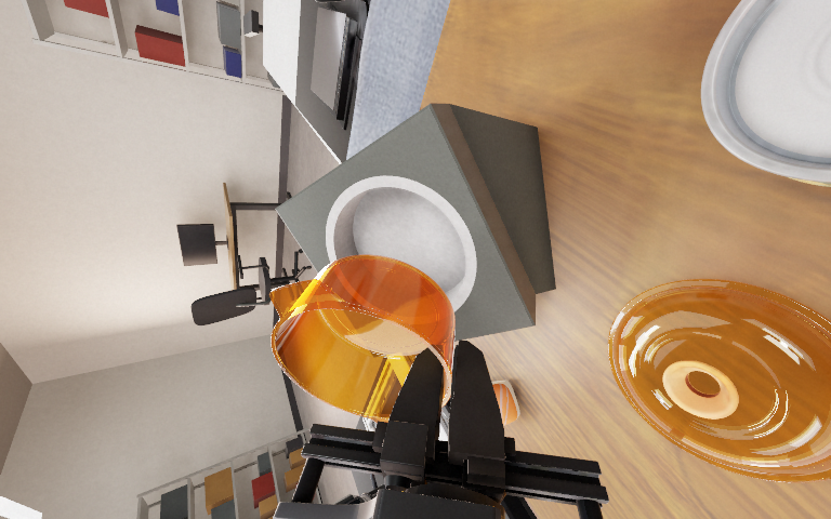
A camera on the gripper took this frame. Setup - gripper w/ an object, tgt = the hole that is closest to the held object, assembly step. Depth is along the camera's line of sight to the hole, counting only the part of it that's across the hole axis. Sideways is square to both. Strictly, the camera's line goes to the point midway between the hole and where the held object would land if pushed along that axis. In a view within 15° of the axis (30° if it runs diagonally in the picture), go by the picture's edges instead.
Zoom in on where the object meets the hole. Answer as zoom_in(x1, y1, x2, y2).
zoom_in(190, 140, 480, 430)
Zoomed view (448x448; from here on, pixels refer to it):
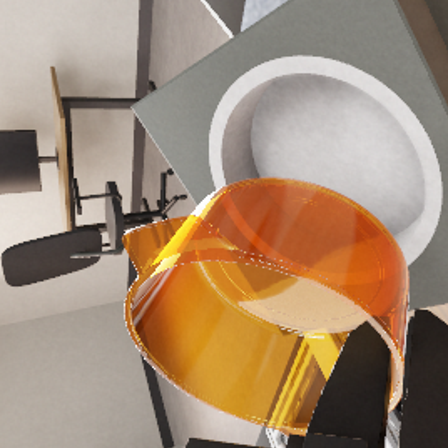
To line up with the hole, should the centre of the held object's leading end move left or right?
left
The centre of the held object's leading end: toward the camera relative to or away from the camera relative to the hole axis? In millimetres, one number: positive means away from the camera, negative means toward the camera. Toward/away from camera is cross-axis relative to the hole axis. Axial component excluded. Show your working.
Leading end at [297, 264], hole at [316, 182]
Gap along the axis ≈ 21.7 mm
Pushed straight in, it lands at [320, 233]
Its miss has a component of 35.7 px away from the camera
Scale that way ≈ 2.04 px/mm
Offset = 35.7 / 2.04 = 17.5 mm
So: 17.5
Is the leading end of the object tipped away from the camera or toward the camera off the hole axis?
toward
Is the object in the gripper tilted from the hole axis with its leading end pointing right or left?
left
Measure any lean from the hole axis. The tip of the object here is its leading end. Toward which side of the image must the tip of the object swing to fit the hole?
Right
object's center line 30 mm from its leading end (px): [270, 334]
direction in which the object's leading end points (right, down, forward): [0.19, -0.58, 0.79]
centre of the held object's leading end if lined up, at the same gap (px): [290, 210]
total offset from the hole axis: 22.3 mm
